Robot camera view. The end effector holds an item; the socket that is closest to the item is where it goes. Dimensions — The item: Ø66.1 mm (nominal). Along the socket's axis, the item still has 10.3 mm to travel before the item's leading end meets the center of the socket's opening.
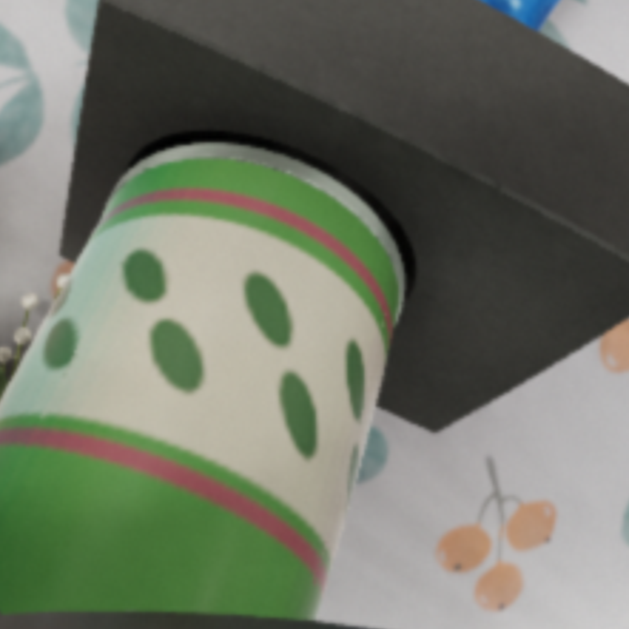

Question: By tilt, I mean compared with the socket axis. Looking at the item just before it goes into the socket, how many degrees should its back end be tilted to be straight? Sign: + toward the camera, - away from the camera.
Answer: -9°
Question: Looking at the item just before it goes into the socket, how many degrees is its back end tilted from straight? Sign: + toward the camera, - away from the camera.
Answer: +9°
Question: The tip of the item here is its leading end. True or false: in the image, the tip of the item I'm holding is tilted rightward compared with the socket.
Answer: False
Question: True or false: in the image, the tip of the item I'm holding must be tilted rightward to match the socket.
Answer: True
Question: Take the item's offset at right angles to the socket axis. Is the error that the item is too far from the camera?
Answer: No
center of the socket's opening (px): [265, 240]
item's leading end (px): [251, 263]
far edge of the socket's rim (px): [237, 304]
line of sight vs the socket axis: 58°
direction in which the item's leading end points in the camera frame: [0.36, -0.70, 0.61]
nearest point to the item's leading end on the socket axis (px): [249, 276]
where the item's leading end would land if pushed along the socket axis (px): [267, 226]
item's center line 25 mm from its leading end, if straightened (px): [207, 363]
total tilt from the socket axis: 10°
